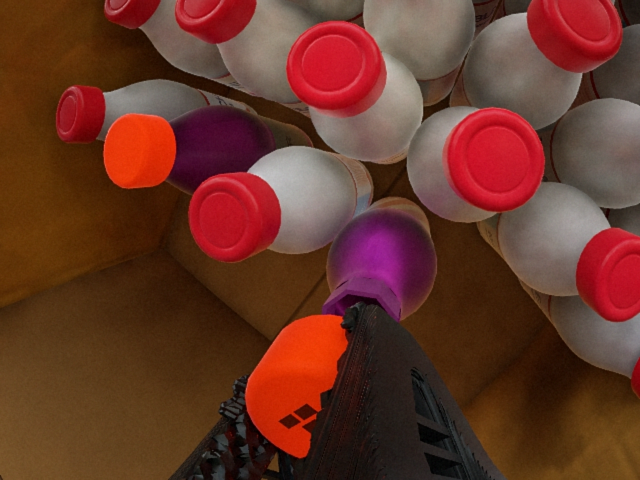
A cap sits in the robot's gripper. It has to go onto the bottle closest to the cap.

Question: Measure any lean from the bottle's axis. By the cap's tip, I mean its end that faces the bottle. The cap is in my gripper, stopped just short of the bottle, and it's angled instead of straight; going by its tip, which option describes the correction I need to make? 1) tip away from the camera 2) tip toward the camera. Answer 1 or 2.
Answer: 1
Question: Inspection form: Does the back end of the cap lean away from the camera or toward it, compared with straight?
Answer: The back end leans 5° away from the camera.
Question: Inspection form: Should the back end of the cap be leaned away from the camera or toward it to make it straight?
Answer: The back end should be leaned 5° toward the camera.
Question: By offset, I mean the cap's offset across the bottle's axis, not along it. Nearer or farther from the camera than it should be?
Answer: nearer
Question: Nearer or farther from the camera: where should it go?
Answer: farther
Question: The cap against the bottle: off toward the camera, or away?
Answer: toward the camera
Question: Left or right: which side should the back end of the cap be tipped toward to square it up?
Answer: Left
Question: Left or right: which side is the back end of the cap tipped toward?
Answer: Right
